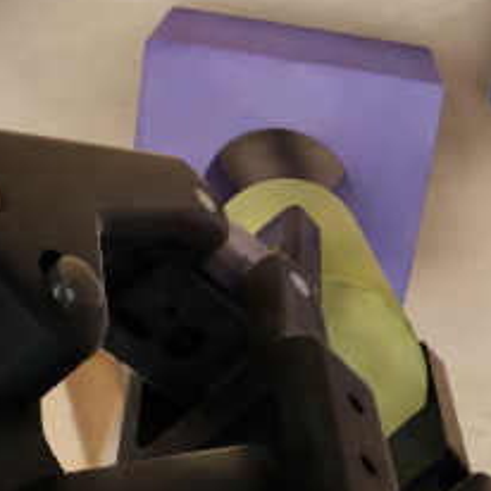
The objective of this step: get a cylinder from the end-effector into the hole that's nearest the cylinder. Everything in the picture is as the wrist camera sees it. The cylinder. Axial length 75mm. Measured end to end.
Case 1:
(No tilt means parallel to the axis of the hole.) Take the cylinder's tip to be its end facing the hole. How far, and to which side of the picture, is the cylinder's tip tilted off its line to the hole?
6° to the left
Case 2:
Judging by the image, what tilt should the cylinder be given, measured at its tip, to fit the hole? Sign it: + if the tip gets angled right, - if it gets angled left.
6°
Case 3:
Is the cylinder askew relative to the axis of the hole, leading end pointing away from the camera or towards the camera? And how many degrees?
12 degrees away
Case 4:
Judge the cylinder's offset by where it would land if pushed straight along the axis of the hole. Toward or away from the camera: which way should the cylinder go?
Toward the camera
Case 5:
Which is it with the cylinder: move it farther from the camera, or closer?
Move it closer to the camera, 5 mm.
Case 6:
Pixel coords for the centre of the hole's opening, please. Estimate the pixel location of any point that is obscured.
(276, 199)
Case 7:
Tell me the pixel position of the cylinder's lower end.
(284, 256)
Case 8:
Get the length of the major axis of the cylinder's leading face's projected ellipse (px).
161
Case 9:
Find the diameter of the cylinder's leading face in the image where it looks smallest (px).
153
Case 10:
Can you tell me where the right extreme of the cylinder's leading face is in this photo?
(361, 265)
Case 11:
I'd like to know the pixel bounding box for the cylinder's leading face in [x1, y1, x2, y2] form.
[203, 177, 362, 333]
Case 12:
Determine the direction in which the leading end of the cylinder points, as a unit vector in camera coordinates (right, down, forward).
[-0.13, -0.07, 0.99]
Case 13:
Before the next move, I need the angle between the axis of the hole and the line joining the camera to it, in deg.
25
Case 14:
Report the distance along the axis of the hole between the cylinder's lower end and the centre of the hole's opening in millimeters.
20 mm
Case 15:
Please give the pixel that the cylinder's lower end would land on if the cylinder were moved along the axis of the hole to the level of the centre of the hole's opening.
(288, 219)
